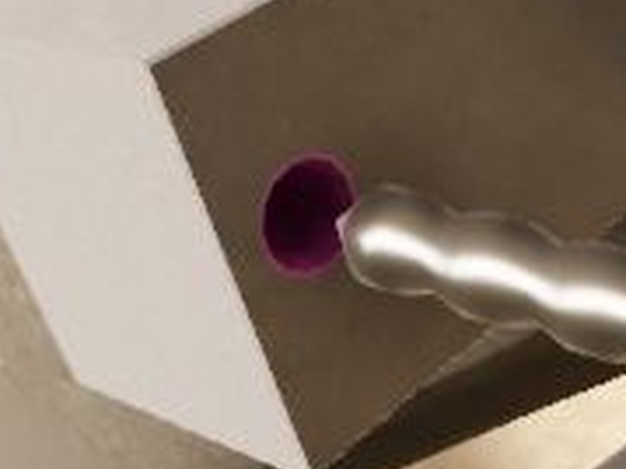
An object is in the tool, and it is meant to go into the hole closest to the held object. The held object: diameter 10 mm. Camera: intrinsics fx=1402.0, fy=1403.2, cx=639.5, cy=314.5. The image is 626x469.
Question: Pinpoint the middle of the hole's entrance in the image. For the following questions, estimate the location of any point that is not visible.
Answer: [309, 215]
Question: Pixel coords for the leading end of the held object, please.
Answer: [335, 221]
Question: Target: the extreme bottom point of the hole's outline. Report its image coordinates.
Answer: [294, 272]
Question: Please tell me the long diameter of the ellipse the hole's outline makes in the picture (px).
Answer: 115 px
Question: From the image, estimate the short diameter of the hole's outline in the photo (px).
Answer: 87 px
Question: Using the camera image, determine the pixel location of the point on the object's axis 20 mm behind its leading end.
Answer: [498, 269]
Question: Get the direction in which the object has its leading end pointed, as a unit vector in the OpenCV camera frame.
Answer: [-0.84, -0.25, 0.48]
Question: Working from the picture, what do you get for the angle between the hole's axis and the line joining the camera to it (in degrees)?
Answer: 42.0 degrees
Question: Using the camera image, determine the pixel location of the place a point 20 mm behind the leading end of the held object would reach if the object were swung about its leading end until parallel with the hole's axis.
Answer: [486, 261]
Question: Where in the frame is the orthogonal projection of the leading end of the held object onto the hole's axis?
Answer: [357, 228]
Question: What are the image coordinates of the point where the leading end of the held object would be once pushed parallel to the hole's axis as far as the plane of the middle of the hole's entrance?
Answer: [288, 208]
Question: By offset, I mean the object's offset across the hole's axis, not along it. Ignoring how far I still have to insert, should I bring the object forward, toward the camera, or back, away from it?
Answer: I should bring it back.
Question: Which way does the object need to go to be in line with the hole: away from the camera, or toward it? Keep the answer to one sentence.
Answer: It needs to go away from the camera.
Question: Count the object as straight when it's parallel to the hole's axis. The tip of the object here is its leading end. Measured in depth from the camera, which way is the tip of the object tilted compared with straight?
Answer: Toward the camera
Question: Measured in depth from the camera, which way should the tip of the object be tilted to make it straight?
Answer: Away from the camera
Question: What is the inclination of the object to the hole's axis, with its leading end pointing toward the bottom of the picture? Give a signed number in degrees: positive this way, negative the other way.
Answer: -1.2
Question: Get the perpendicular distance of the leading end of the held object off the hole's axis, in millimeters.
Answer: 3 mm
